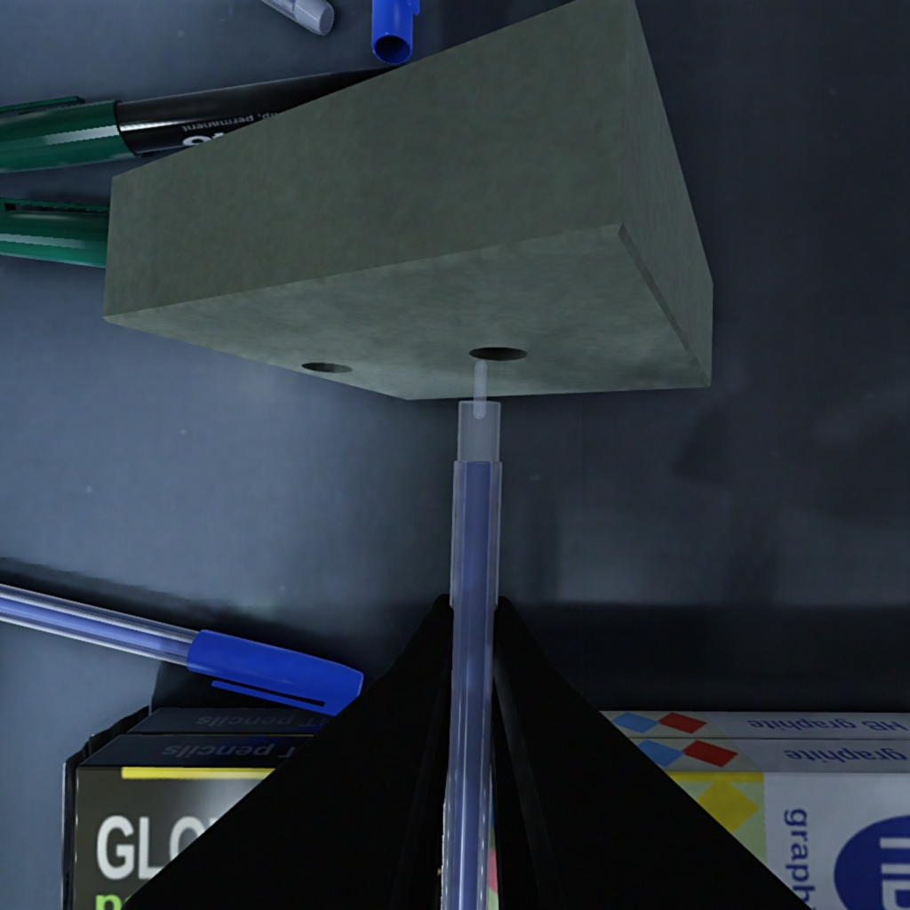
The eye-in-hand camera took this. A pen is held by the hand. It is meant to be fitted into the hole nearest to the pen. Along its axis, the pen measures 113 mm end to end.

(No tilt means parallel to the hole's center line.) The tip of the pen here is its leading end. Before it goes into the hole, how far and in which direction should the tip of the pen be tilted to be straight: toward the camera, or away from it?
3° away from the camera
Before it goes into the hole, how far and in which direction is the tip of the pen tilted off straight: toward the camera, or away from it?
3° toward the camera
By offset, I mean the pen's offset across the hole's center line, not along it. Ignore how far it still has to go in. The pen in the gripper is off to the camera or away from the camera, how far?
Away from the camera, 4.4 mm.
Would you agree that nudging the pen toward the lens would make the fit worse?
No
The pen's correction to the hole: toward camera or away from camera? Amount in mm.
Toward camera, 4.4 mm.
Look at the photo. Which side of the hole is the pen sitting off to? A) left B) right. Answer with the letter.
A
